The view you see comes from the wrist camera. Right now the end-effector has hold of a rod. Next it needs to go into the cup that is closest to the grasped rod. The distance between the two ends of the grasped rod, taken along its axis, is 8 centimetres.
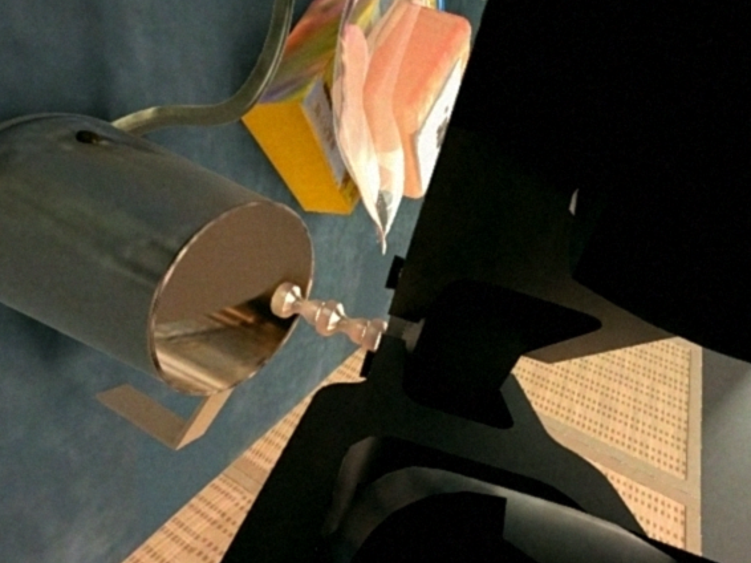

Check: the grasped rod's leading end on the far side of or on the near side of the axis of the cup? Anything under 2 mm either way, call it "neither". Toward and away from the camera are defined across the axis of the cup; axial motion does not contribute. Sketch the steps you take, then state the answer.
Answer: Leading end at (280, 297), cup at (251, 302)
Gap along the axis ≈ 5.8 mm
Pushed straight in, it lands at (266, 291)
Its miss has a component of 7.6 px to the far side
Scale that way ≈ 1.88 px/mm
Offset = 7.6 / 1.88 = 4.0 mm
Answer: Far side

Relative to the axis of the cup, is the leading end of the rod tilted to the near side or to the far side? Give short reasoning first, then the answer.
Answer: Leading end at (280, 297)
30 mm back along its center line: (362, 331)
If it were straight, that would be at (357, 334)
The difference has a component of 3.5 px to the far side
At about 1.04 px/mm, that's 3.5 / 1.04 = 3.4 mm
Its tail end leans asin(3.4 / 30) = 7° that way, so its leading end points to the near side
Answer: Near side

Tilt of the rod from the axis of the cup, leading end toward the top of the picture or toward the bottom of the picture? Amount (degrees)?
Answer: Down, 3 deg
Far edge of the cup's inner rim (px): (296, 321)
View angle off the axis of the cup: 54 deg
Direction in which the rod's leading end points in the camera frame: [-0.92, -0.36, 0.15]
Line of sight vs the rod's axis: 64 deg
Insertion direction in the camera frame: [-0.88, -0.39, 0.26]
